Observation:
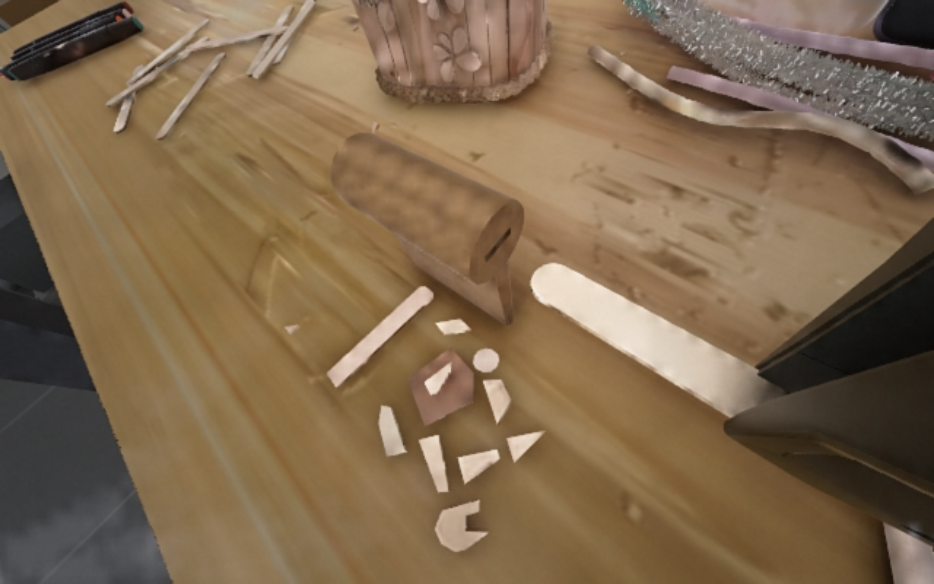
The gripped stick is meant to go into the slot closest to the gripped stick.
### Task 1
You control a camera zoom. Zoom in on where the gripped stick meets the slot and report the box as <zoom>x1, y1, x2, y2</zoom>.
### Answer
<zoom>420, 140, 680, 400</zoom>
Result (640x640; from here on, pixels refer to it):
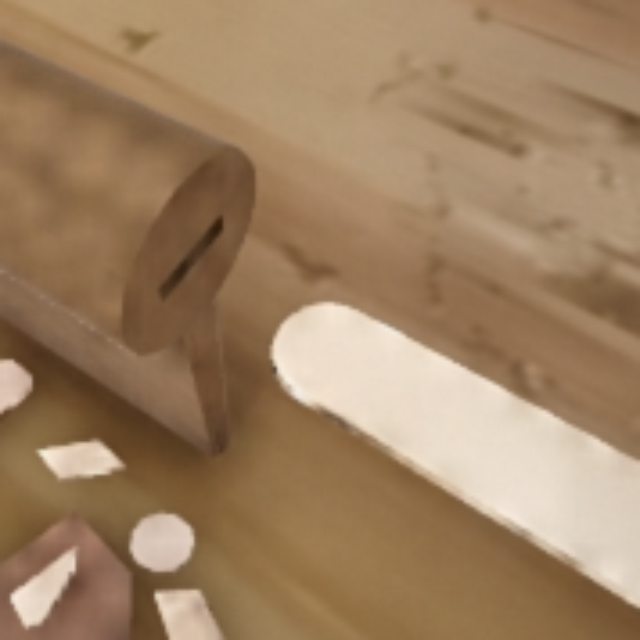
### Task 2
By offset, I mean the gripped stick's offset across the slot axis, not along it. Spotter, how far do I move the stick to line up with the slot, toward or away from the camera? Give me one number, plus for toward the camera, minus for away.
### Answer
-3.1 mm
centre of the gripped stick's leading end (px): (281, 328)
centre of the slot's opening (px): (192, 258)
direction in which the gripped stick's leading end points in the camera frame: [-0.76, -0.51, 0.41]
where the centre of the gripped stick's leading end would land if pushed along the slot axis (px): (172, 267)
